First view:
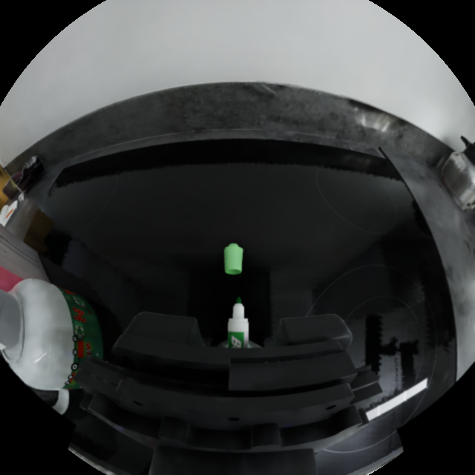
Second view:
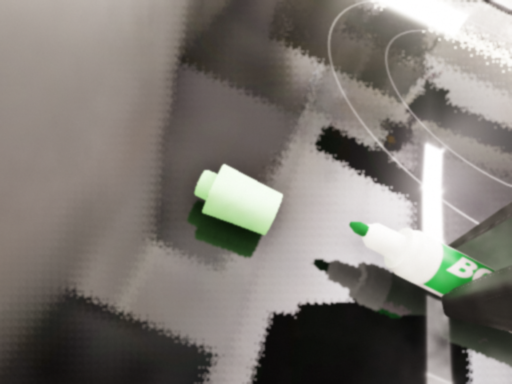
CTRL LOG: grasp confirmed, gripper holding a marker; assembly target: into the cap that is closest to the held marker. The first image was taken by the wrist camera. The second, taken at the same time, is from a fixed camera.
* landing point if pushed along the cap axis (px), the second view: (283, 193)
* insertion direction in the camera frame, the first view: [0.01, -0.87, 0.49]
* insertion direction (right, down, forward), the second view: [-0.91, -0.41, -0.03]
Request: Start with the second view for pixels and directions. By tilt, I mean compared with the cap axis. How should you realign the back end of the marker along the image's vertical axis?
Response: Tilt it up
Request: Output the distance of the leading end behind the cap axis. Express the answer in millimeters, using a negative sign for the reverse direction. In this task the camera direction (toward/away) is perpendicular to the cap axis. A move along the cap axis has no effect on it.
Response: -1.5
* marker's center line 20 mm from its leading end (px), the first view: (238, 319)
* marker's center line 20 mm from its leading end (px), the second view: (399, 248)
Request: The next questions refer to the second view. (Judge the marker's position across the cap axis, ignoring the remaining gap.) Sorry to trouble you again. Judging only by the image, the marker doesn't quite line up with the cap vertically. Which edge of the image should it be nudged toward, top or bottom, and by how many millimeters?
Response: Bottom, 8.1 mm
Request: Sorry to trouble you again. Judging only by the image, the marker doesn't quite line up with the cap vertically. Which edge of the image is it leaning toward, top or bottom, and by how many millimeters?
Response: Top, 8.1 mm
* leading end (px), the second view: (350, 223)
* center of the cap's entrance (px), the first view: (233, 271)
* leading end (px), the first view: (238, 296)
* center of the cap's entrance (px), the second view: (273, 214)
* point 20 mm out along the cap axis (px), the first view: (232, 292)
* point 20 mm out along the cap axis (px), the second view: (325, 237)
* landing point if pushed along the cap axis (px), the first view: (238, 269)
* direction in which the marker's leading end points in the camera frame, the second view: [-0.89, -0.45, -0.07]
